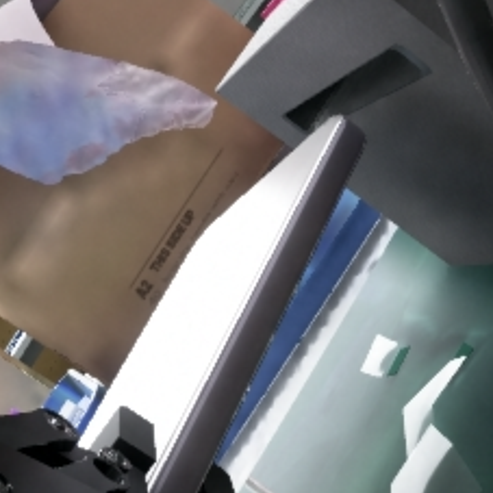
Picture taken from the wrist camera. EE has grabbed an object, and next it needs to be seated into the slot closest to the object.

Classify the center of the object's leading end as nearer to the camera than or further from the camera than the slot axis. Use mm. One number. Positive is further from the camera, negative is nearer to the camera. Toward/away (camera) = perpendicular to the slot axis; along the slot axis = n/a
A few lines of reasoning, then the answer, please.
Leading end at (278, 184), slot at (343, 97)
Gap along the axis ≈ 29.3 mm
Pushed straight in, it lands at (335, 96)
Its miss has a component of 4.0 px further from the camera
Scale that way ≈ 1.45 px/mm
Offset = 4.0 / 1.45 = 2.8 mm
Answer: 2.8
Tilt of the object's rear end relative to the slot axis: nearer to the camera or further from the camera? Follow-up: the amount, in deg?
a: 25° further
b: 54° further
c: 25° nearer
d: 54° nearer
c
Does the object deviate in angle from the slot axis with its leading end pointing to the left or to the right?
Left
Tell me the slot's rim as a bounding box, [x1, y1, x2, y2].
[283, 46, 426, 133]
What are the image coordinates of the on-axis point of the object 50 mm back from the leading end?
(195, 335)
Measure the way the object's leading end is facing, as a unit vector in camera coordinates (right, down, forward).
[0.35, -0.71, 0.61]
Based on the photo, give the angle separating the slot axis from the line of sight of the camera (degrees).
67°
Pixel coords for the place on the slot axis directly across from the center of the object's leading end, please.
(286, 186)
